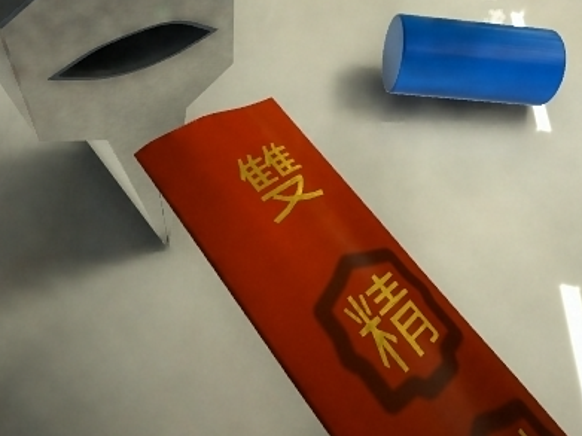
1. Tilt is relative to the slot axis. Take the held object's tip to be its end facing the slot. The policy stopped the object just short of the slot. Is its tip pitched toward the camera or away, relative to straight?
Its tip is pitched toward the camera.
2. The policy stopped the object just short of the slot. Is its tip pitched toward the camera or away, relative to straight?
Its tip is pitched toward the camera.
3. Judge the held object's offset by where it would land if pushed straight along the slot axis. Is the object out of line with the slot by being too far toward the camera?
No
